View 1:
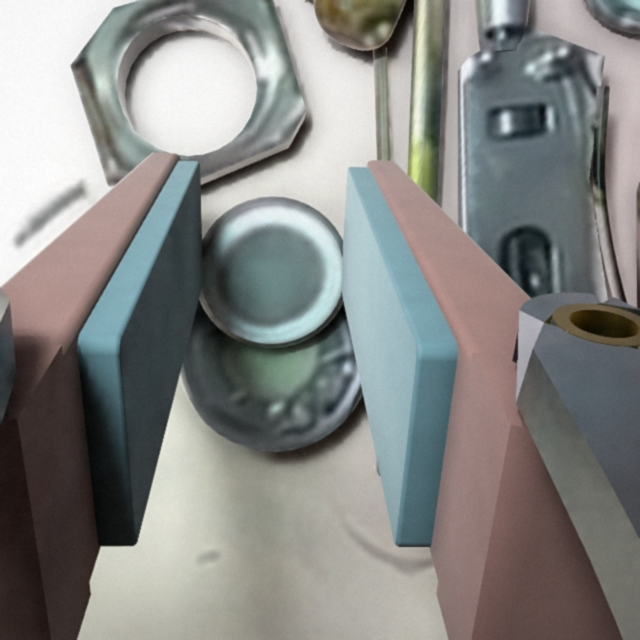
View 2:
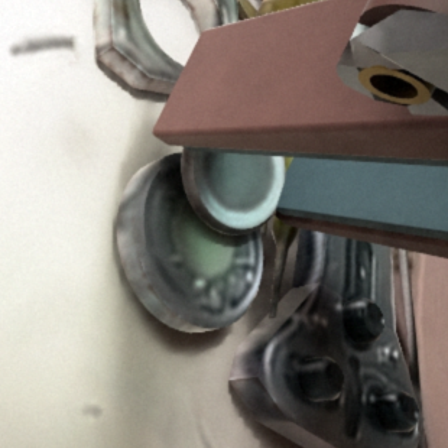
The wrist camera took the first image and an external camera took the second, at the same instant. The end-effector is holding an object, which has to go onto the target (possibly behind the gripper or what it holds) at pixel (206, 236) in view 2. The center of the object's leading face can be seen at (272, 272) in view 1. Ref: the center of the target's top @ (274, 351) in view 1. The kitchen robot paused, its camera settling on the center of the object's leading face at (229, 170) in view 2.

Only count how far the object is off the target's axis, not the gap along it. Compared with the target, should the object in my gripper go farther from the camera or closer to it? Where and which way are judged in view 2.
It should go closer to the camera.
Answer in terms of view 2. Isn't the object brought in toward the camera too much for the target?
No
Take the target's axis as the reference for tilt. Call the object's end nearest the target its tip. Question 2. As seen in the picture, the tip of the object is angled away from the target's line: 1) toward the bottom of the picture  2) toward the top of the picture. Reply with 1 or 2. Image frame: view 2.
2
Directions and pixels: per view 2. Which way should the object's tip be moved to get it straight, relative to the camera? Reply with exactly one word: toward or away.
toward
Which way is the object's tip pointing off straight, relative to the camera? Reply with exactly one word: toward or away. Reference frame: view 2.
away
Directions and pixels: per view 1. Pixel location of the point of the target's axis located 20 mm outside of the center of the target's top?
(274, 359)
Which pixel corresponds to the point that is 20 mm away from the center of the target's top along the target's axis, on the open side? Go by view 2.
(297, 206)
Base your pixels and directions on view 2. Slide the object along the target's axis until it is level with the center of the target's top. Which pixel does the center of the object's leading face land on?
(214, 176)
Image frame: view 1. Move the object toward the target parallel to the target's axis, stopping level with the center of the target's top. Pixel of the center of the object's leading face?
(272, 273)
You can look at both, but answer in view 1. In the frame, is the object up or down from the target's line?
It's up from the line in the frame.
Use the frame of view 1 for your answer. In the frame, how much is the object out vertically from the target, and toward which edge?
12.8 mm, toward the top edge
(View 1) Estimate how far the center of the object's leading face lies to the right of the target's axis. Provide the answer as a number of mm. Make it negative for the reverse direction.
-0.3
